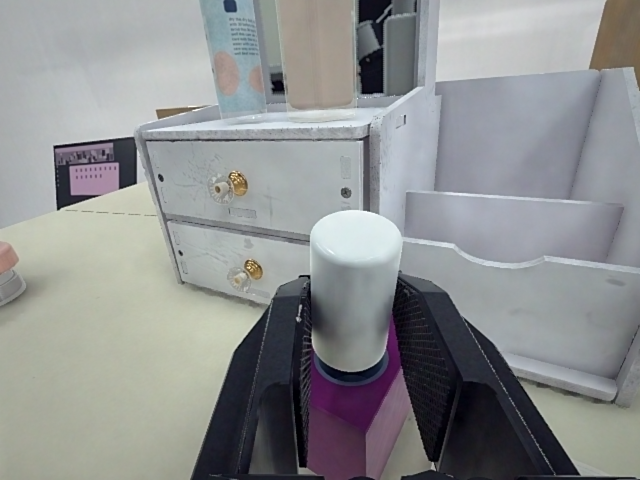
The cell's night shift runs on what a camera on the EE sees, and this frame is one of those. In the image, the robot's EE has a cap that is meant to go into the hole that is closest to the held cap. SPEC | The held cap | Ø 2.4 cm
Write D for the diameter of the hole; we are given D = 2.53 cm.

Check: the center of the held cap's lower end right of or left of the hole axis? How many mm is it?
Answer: Left, 0.4 mm
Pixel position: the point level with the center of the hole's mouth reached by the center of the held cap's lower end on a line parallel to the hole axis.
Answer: (350, 380)
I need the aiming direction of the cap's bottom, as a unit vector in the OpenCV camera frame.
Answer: [0.01, 0.81, 0.59]
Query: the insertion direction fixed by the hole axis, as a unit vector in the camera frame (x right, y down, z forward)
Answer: [0.07, 0.91, 0.42]
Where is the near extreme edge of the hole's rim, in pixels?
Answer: (351, 382)
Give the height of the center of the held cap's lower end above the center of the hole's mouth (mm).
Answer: 19.0 mm
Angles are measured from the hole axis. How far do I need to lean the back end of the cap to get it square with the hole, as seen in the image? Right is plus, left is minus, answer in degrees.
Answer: -4°
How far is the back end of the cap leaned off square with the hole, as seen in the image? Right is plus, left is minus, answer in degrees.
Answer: 4°
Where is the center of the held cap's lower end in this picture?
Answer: (348, 338)
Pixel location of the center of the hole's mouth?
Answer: (350, 354)
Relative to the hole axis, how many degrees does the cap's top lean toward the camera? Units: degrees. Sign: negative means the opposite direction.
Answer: 11
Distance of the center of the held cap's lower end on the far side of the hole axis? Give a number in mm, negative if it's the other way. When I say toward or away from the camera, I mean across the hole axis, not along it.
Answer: -12.0
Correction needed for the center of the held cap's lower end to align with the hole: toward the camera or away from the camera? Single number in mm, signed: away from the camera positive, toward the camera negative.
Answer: 12.0
